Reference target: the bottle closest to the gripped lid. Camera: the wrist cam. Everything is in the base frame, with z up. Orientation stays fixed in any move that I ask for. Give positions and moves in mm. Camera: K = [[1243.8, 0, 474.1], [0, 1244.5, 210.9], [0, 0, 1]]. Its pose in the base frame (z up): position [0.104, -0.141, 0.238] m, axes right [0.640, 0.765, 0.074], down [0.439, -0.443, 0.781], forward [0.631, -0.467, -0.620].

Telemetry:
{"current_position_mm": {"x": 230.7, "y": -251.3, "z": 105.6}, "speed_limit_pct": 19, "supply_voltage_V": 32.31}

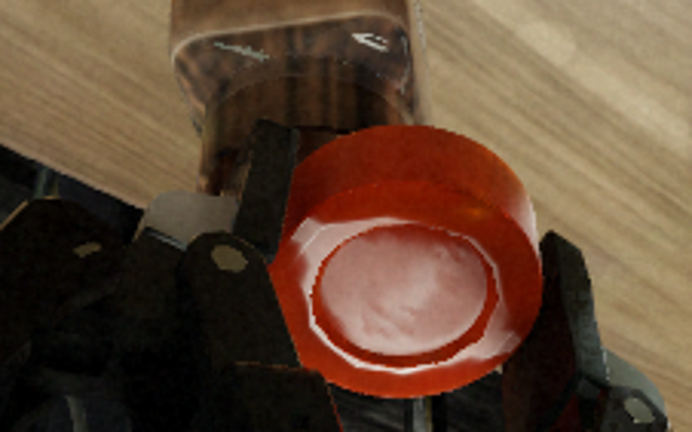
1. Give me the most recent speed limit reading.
19%

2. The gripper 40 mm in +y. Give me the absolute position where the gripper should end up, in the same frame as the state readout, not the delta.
{"x": 230.7, "y": -211.3, "z": 105.6}
